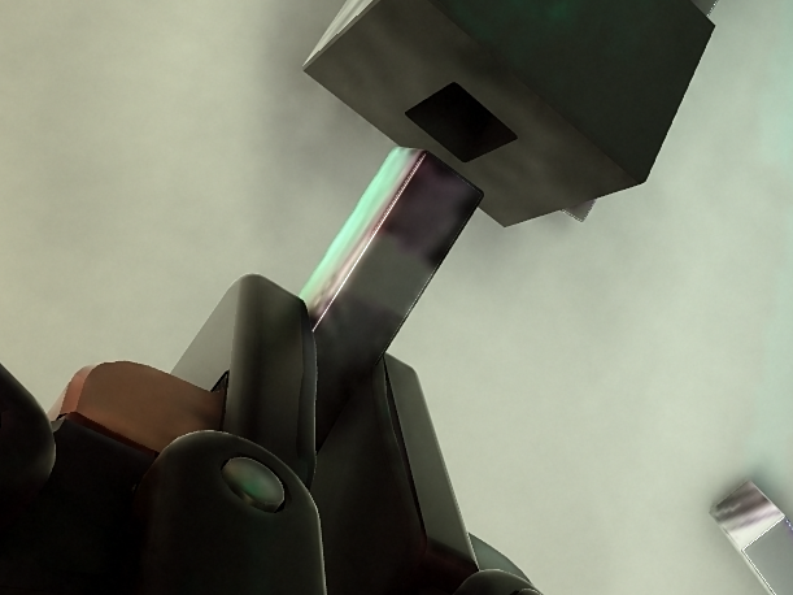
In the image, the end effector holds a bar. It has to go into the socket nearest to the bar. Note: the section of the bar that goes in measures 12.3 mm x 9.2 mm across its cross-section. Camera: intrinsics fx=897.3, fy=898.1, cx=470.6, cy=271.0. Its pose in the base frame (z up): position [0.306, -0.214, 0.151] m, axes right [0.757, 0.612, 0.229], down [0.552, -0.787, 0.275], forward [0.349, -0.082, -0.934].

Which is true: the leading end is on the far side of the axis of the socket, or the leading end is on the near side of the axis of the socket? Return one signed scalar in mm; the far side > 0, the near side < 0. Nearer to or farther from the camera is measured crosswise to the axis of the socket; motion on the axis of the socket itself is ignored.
-3.9

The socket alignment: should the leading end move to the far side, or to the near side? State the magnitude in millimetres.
3.9 mm to the far side

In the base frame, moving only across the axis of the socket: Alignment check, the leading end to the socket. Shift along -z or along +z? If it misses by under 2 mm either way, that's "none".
-z

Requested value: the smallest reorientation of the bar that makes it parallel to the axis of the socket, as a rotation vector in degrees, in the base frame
[-19, -1, -2]
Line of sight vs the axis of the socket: 60°
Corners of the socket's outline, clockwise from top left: [402, 113], [454, 80], [521, 137], [464, 163]

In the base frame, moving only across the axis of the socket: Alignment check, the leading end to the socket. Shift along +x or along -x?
+x
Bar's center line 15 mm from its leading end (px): [369, 276]

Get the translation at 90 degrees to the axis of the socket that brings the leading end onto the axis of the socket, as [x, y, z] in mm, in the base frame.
[0.7, -1.9, -3.4]

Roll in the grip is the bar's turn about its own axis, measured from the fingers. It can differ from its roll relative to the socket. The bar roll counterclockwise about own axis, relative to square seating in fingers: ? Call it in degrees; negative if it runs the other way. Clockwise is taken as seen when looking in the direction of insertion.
0
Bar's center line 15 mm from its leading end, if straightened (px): [380, 274]
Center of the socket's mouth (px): [459, 125]
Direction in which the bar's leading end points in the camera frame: [0.54, -0.84, 0.07]

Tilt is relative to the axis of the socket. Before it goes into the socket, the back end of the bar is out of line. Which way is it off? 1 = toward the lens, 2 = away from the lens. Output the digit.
2

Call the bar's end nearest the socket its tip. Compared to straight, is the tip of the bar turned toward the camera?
Yes

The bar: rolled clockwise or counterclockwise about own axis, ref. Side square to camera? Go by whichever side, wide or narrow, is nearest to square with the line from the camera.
Clockwise
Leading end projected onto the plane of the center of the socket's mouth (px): [470, 112]

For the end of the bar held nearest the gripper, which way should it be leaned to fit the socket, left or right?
right

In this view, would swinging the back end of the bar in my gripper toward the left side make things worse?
Yes
